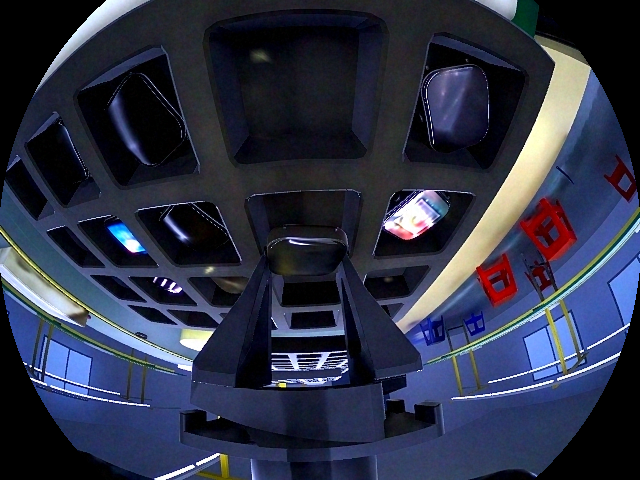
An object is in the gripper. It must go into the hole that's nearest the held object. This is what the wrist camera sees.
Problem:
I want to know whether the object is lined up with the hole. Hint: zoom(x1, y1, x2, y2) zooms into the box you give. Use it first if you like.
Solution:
zoom(200, 130, 410, 340)
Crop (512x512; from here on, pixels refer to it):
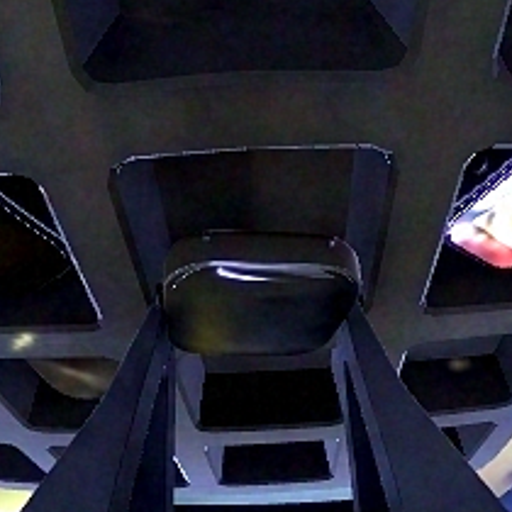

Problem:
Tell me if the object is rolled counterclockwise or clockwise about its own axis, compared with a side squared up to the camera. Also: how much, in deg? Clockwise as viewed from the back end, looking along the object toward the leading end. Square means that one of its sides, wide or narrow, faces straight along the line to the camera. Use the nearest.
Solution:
clockwise, 8 degrees

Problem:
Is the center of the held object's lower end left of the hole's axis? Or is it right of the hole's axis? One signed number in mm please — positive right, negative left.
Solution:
-0.9

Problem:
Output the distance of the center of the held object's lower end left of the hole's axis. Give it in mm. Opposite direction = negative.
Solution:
0.9

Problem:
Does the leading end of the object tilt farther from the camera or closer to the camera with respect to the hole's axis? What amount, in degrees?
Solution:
closer, 10 degrees

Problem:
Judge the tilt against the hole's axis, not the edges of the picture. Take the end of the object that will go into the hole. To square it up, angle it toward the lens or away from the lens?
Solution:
Away from the lens
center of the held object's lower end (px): [254, 276]
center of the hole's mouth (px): [257, 254]
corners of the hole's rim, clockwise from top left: [100, 159], [403, 145], [366, 320], [156, 331]
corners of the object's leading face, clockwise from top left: [175, 221], [356, 229], [311, 314], [177, 312]
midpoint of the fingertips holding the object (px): [253, 310]
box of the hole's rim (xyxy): [100, 145, 403, 331]
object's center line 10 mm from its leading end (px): [256, 315]
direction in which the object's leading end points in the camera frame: [-0.06, -0.88, 0.47]
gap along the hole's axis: 6.6 mm
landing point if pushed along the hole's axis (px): [253, 254]
